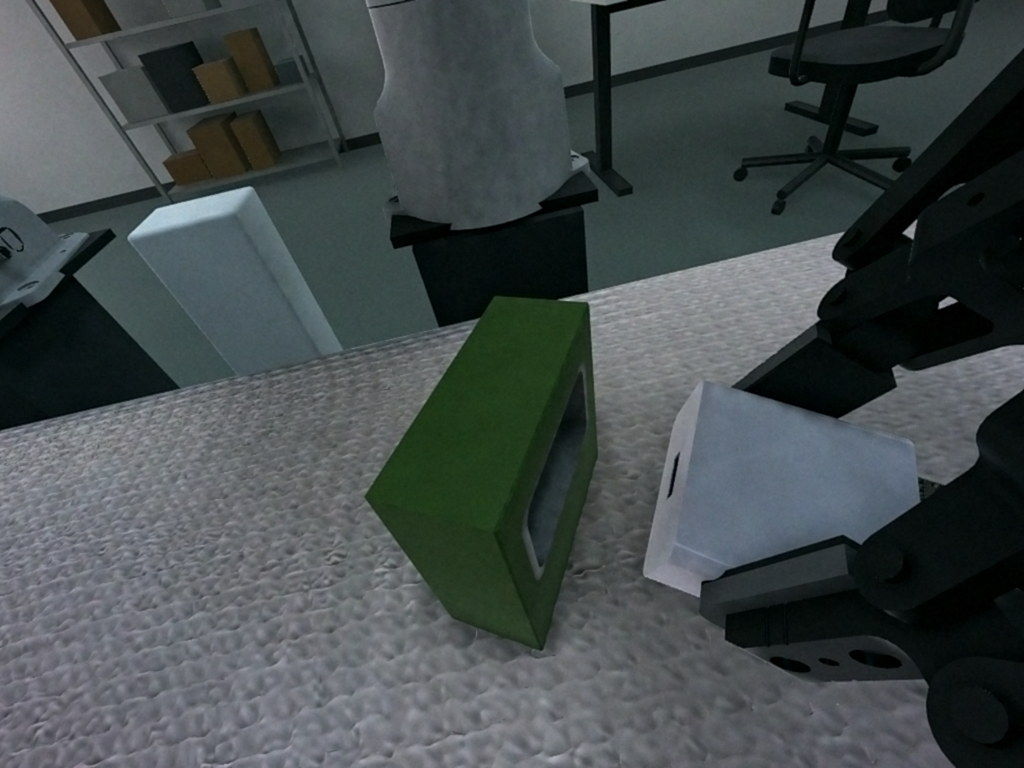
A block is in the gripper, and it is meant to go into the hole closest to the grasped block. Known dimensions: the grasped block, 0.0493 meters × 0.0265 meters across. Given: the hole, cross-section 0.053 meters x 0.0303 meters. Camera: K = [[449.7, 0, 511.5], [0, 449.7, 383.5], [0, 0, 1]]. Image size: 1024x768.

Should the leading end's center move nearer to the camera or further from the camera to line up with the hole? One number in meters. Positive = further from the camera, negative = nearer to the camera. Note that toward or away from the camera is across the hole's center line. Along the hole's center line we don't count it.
0.0031
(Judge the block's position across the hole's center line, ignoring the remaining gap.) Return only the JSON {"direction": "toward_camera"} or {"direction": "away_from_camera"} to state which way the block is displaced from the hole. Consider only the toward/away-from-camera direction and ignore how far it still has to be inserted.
{"direction": "toward_camera"}
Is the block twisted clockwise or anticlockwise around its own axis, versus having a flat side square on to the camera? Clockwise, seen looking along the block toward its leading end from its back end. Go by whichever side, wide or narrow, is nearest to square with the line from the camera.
Clockwise
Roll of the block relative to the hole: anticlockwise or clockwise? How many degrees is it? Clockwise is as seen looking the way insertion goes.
Anticlockwise, 10 deg
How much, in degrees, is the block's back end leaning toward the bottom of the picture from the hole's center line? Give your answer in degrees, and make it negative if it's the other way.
8
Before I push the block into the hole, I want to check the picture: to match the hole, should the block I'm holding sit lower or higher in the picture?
lower
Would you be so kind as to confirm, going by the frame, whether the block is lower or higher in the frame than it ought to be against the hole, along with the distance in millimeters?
Higher, 2.8 mm
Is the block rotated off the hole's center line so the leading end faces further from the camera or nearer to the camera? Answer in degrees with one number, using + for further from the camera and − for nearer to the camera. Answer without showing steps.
-12
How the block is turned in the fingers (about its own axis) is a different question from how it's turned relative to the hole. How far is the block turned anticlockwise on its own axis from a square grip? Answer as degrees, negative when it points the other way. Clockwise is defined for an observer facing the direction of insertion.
10
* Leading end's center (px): (673, 475)
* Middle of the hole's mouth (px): (562, 463)
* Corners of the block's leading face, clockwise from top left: (705, 372), (672, 558), (640, 578), (674, 419)
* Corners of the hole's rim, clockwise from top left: (582, 364), (587, 428), (541, 573), (524, 518)
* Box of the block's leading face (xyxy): [640, 372, 705, 578]
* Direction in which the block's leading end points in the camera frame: [-0.94, -0.30, 0.19]
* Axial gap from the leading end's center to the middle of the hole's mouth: 0.0301 m
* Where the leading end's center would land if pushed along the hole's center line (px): (561, 453)
